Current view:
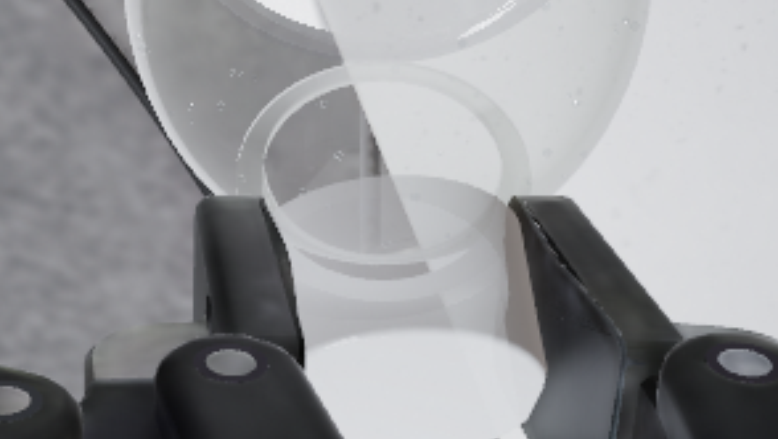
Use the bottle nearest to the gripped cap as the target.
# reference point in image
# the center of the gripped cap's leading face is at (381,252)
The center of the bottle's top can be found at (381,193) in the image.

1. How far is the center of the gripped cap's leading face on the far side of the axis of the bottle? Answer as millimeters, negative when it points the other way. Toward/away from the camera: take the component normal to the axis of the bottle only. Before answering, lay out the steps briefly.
Leading end at (381,252), bottle at (381,193)
Gap along the axis ≈ 11.2 mm
Pushed straight on, it lands at (381,190)
Its miss has a component of 3.5 px toward the camera
Scale that way ≈ 7.06 px/mm
Offset = 3.5 / 7.06 = 0.5 mm
Answer: -0.5
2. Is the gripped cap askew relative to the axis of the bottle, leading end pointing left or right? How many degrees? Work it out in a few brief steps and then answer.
Leading end at (381,252)
10 mm back along its center line: (391,335)
If it were straight, that would be at (381,314)
The difference has a component of 10.1 px right
At about 9.89 px/mm, that's 10.1 / 9.89 = 1.0 mm
Its rear end leans asin(1.0 / 10) = 6° that way, so its leading end points left
Answer: Left, 6°
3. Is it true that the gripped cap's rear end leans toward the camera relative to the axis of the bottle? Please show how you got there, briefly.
If it were straight, the gripped cap would be seen about 39° from end-on
It's seen about 59° from end-on
Its rear end leans 59 - 39 = 20° away from the camera, so its leading end points toward the camera
Answer: No
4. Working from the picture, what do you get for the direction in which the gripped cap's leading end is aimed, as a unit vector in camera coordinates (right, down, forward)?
[0.00, -0.81, 0.59]
